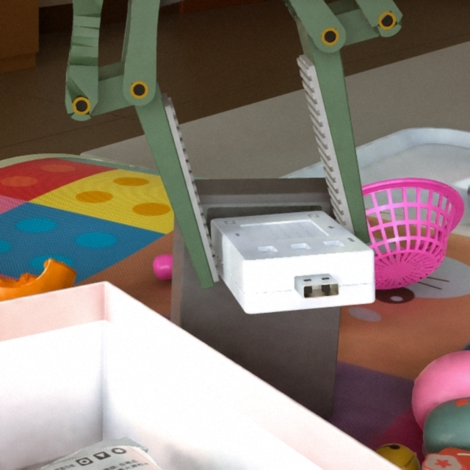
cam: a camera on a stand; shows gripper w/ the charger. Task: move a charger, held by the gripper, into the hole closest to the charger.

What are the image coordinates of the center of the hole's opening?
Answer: [263, 230]
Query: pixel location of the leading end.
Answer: [267, 237]
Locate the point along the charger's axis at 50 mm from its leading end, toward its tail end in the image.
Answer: [295, 266]
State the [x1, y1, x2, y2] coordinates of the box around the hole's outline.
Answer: [205, 205, 322, 255]
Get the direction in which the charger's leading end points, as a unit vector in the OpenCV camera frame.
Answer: [-0.17, -0.20, 0.96]
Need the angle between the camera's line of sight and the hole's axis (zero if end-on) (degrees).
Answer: 23°
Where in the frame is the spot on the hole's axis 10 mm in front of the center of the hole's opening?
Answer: [270, 238]
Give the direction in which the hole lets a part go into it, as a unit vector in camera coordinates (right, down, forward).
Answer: [-0.21, -0.32, 0.92]
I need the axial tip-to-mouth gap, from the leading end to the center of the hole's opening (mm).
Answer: 3.9 mm
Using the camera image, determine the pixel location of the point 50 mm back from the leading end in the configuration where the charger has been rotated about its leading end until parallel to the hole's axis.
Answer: [301, 284]
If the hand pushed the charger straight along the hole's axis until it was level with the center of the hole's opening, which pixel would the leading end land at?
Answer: [265, 234]
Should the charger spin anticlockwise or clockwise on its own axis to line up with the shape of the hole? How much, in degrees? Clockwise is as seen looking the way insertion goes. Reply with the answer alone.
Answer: Clockwise, 4°
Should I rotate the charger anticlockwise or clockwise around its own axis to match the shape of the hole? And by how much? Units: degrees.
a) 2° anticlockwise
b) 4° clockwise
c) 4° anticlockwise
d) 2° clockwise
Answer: b
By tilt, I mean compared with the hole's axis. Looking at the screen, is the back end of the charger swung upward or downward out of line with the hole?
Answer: upward
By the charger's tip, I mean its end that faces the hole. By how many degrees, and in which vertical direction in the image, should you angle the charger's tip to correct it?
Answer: 7° up
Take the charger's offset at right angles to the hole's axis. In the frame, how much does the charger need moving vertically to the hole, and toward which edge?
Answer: 1.6 mm, toward the top edge
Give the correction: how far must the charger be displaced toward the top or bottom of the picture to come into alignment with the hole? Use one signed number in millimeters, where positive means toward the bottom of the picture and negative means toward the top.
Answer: -1.6 mm
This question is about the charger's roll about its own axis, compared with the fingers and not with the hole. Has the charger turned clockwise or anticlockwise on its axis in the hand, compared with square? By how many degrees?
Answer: Clockwise, 13°
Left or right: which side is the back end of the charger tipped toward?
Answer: Left
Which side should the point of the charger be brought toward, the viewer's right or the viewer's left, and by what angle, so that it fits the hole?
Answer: The viewer's left, 2°
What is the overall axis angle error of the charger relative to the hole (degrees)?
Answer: 8°
